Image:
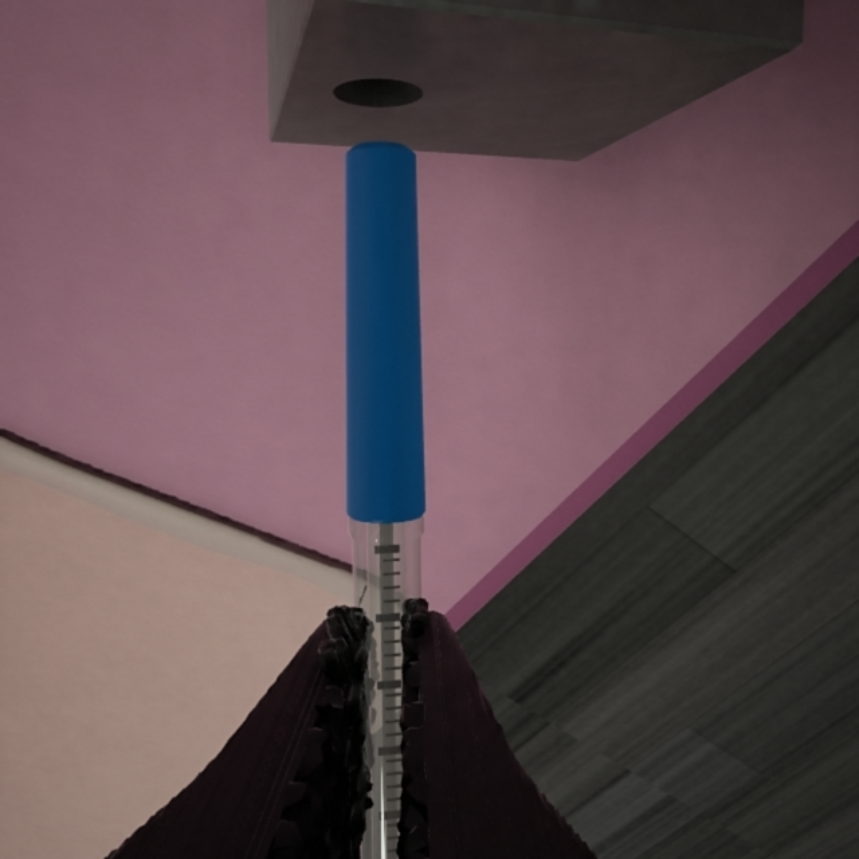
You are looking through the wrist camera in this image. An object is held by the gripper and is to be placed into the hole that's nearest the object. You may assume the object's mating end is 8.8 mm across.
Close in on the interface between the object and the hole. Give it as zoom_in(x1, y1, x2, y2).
zoom_in(80, 30, 580, 530)
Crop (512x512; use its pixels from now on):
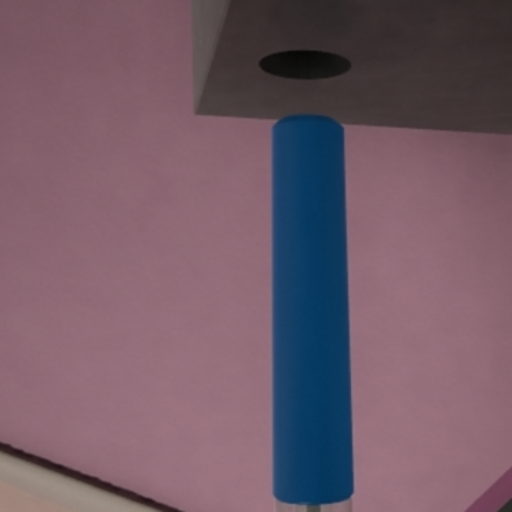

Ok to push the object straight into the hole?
No. Move the object 0.002 m closer to the camera. Then guide it straight in.
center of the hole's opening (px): [305, 65]
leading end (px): [307, 121]
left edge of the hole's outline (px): [258, 64]
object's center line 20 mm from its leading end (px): [310, 308]
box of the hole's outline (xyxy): [258, 50, 351, 79]
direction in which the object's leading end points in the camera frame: [-0.01, -0.99, -0.11]
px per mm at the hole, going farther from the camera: 3.0

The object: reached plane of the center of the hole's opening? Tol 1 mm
no
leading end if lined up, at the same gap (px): [305, 117]
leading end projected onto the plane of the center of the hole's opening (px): [307, 70]
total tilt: 1°
